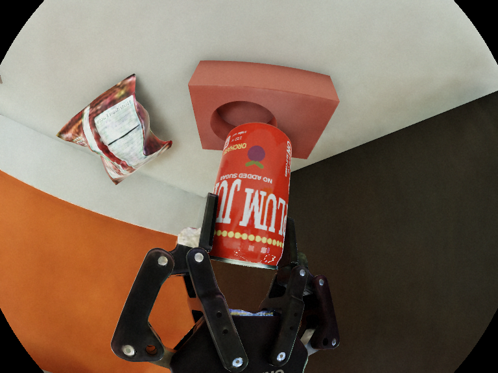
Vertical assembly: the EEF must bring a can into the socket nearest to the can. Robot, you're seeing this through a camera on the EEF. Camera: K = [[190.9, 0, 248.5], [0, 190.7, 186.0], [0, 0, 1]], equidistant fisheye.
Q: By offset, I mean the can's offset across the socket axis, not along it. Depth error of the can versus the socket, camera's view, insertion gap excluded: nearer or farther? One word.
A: farther
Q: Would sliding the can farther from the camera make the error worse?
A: Yes
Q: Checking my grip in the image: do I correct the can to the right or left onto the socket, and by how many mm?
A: Left, 15 mm
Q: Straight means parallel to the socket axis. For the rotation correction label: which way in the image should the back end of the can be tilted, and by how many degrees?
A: Right, 5°
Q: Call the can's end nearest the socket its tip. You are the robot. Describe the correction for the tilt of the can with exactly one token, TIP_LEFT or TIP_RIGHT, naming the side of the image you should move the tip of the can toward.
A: TIP_LEFT
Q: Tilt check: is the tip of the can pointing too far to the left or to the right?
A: right
